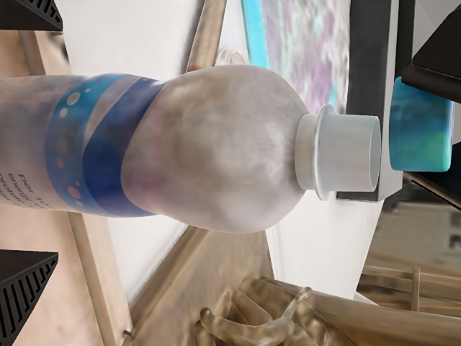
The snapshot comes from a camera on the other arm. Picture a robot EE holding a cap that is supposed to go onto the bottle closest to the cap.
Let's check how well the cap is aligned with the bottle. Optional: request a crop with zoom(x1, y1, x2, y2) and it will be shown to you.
zoom(201, 0, 461, 260)
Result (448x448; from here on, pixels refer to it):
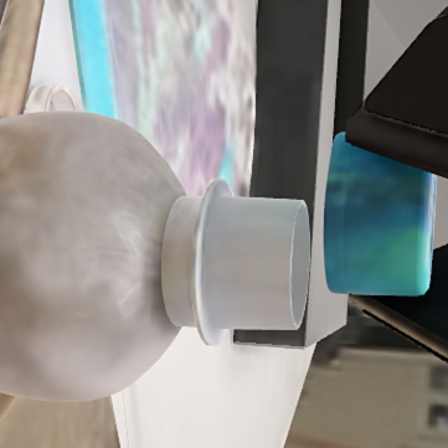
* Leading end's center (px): (335,213)
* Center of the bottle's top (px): (300,265)
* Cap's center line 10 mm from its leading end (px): (391,214)
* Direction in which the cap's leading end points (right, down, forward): [-0.88, -0.06, 0.46]
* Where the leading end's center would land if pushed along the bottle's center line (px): (307,213)
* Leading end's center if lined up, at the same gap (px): (329,266)
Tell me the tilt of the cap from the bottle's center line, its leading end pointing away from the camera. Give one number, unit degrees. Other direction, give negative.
1
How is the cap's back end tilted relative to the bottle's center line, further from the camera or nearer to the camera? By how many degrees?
1 deg nearer
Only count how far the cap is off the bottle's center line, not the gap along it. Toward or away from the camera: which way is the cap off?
Away from the camera
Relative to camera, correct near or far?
Near
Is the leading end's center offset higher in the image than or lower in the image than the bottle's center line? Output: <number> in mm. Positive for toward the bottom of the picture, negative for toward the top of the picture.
-10.0
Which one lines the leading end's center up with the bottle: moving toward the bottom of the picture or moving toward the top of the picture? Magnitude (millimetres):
10.0 mm down
